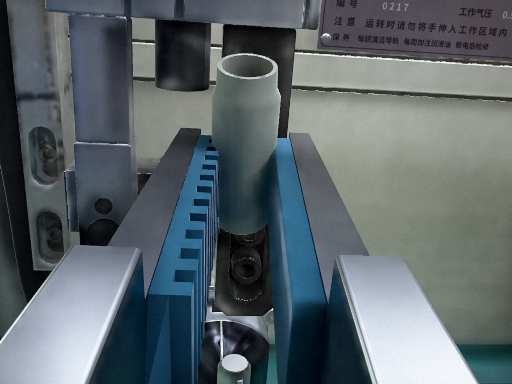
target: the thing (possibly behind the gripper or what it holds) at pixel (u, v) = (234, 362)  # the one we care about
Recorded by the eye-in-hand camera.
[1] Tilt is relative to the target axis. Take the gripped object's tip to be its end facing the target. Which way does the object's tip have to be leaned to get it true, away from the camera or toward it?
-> Toward
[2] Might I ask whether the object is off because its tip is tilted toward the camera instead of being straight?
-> No
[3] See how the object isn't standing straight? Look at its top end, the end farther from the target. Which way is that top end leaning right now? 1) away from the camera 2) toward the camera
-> 2
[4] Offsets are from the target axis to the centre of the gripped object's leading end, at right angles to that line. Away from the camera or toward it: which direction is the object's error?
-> Toward the camera.
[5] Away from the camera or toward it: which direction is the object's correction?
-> Away from the camera.
